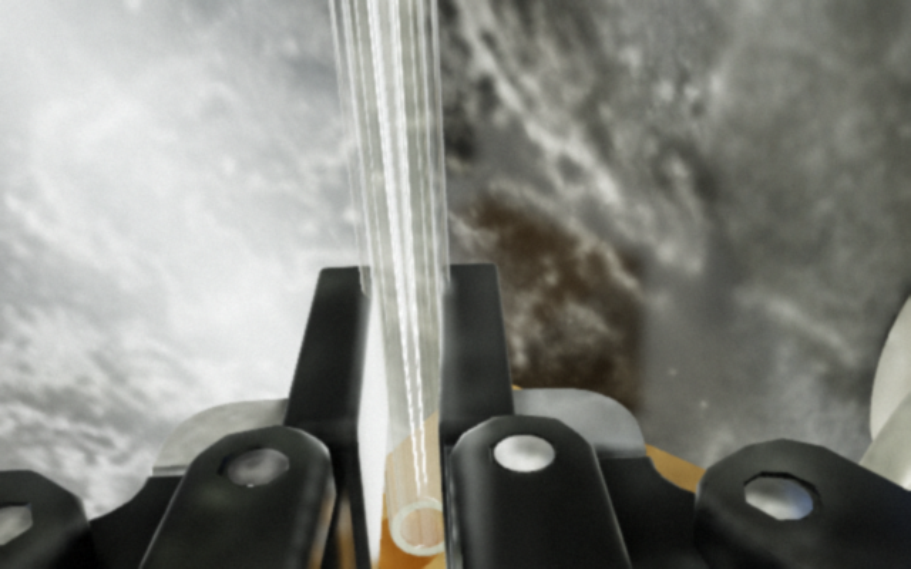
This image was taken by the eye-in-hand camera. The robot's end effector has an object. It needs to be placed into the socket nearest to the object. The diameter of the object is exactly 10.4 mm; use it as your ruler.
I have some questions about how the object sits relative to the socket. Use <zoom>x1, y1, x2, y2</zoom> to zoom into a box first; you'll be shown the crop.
<zoom>320, 329, 560, 569</zoom>
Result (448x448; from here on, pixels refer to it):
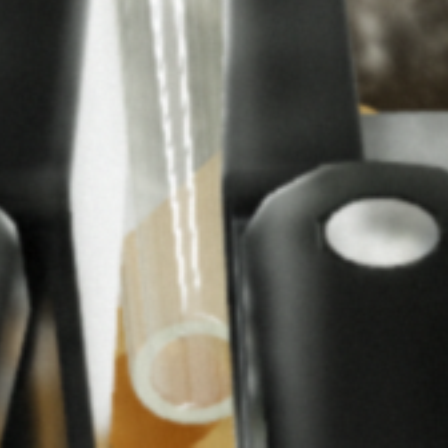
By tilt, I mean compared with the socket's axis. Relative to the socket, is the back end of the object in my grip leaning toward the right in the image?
Yes
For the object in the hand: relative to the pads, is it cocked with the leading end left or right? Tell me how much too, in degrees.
0°
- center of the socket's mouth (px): (160, 396)
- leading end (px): (197, 372)
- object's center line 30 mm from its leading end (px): (173, 79)
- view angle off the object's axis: 40°
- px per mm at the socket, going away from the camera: 10.0
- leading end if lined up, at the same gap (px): (155, 377)
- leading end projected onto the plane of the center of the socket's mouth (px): (201, 390)
